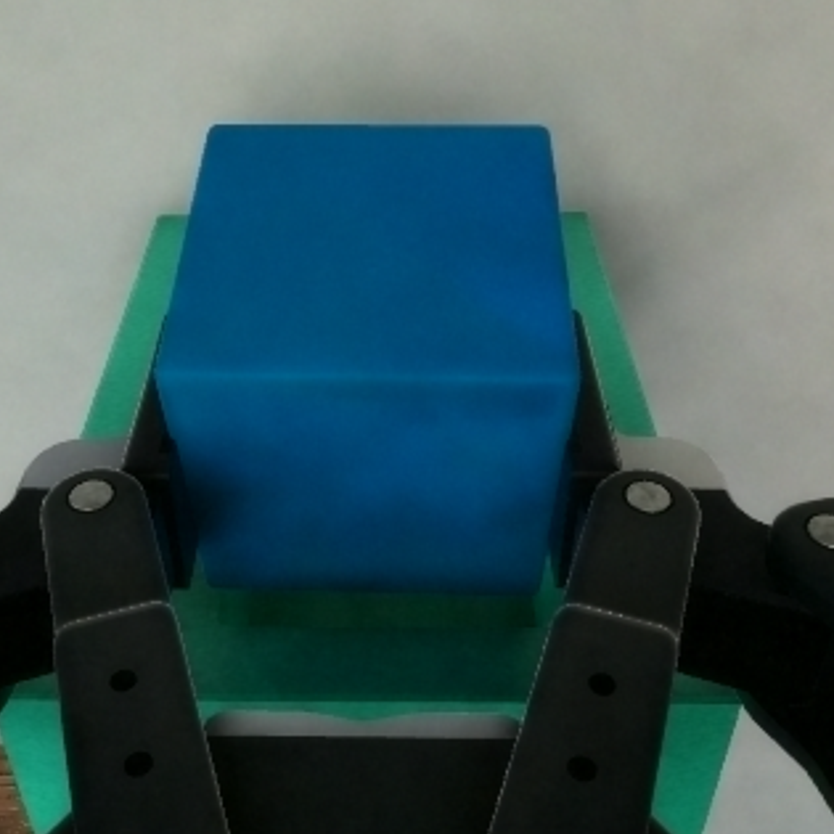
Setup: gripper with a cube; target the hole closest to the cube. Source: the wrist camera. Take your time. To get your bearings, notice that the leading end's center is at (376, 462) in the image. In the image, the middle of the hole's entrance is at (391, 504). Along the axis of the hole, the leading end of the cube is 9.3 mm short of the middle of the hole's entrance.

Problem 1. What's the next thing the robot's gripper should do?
Tilt the cube's tail end 12 deg away from the viewer, pivoting on its leading end. Shift the cube 2.4 mm to the right. Then slide it straight in.
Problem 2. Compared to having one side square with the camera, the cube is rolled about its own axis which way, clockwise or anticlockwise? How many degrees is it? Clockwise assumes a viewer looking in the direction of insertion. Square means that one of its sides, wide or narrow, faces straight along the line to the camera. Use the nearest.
Clockwise, 3 deg
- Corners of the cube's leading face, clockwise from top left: (242, 349), (521, 353), (540, 601), (205, 592)
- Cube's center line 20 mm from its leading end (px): (375, 382)
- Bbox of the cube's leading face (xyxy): [205, 349, 540, 601]
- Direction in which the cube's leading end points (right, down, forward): [0.03, 0.67, 0.74]
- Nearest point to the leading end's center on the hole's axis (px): (391, 463)
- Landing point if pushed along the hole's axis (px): (377, 504)
